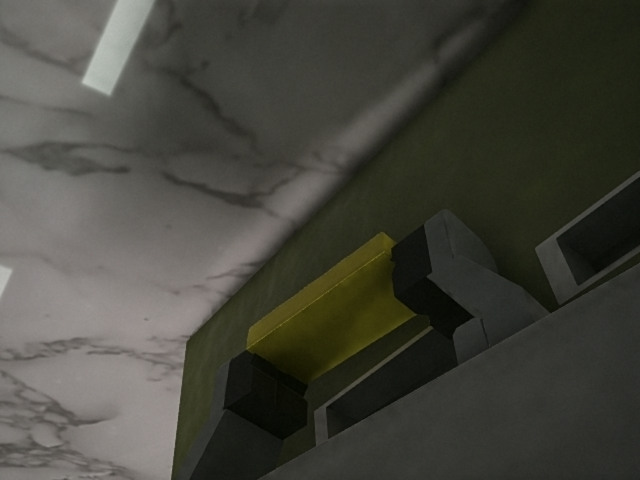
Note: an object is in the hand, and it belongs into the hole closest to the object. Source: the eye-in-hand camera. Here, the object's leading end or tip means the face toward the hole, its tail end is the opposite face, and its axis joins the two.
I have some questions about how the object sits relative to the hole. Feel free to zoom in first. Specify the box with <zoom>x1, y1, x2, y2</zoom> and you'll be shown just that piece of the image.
<zoom>220, 90, 610, 480</zoom>
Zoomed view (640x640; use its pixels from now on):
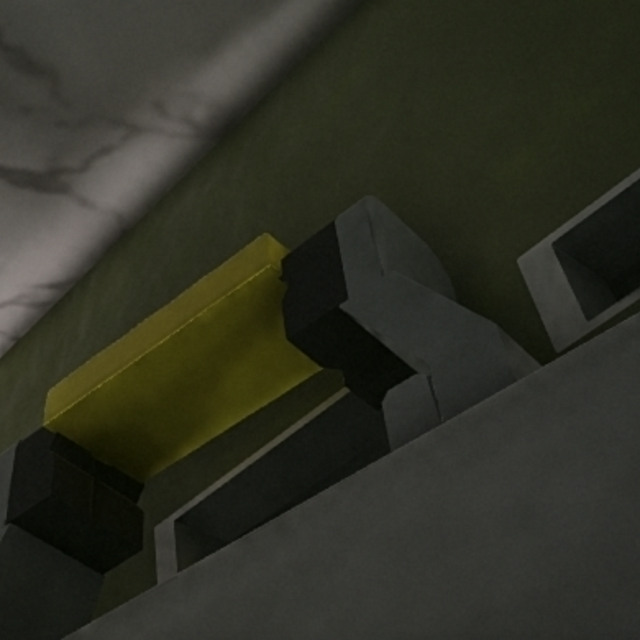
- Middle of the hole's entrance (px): (287, 479)
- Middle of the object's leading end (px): (243, 400)
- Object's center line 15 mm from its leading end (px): (170, 348)
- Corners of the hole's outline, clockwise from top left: (173, 520), (407, 348), (430, 428), (179, 597)
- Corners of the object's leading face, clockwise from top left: (138, 450), (358, 307), (365, 342), (138, 486)
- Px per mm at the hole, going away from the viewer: 4.6
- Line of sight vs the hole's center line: 51 degrees
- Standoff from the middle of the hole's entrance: 0.61 cm
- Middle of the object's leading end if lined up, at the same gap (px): (254, 465)
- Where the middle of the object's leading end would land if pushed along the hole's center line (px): (274, 415)
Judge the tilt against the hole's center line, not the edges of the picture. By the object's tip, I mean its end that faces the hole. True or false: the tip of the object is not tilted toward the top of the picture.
True
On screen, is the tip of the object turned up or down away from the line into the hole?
down
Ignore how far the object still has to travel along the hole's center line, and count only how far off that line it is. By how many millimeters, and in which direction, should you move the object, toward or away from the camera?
8.5 mm toward the camera
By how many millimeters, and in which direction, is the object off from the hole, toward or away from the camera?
8.5 mm away from the camera
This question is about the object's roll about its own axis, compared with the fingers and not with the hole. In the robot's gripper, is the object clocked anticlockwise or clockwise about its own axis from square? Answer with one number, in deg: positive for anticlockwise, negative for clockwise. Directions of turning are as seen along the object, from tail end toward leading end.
0
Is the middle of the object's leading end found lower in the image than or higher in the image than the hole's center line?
Higher
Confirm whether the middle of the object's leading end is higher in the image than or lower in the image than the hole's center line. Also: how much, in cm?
Higher, 0.75 cm
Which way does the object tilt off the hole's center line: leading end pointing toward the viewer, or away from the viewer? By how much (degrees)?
Away, 2 degrees
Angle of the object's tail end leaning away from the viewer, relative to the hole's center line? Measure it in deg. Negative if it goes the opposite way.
-2
